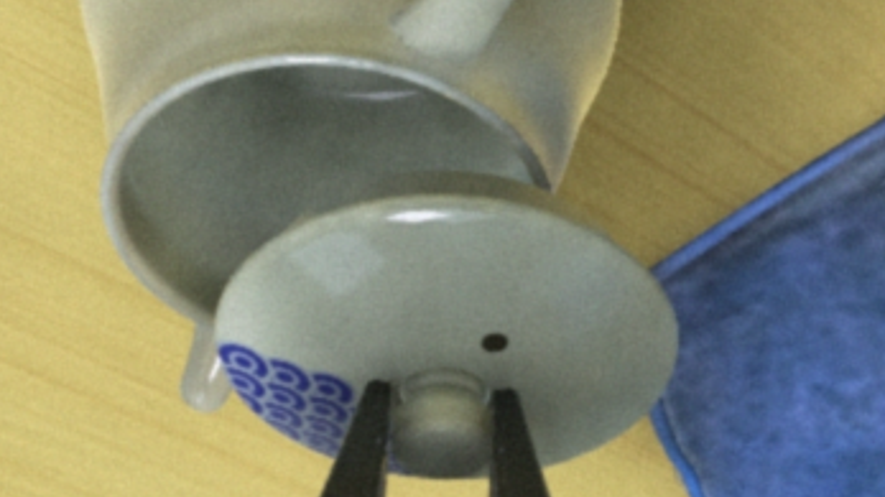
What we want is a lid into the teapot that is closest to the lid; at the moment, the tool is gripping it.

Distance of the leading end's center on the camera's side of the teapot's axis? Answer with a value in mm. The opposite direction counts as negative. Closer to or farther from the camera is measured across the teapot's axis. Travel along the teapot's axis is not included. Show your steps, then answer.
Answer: Leading end at (448, 288), teapot at (329, 224)
Gap along the axis ≈ 0.9 mm
Pushed straight in, it lands at (448, 284)
Its miss has a component of 52.0 px away from the camera
Scale that way ≈ 4.63 px/mm
Offset = 52.0 / 4.63 = 11.2 mm
Answer: -11.2

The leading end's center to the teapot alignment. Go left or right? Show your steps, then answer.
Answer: Leading end at (448, 288), teapot at (329, 224)
Gap along the axis ≈ 0.9 mm
Pushed straight in, it lands at (448, 284)
Its miss has a component of 123.4 px right
Scale that way ≈ 7.17 px/mm
Offset = 123.4 / 7.17 = 17.2 mm
Answer: Left

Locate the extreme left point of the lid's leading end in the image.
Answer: (267, 276)

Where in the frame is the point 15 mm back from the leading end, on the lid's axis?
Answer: (445, 375)

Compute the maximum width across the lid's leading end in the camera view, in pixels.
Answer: 362

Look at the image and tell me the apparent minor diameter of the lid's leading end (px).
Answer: 229

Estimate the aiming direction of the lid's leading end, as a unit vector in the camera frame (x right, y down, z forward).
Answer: [0.02, -0.74, 0.68]
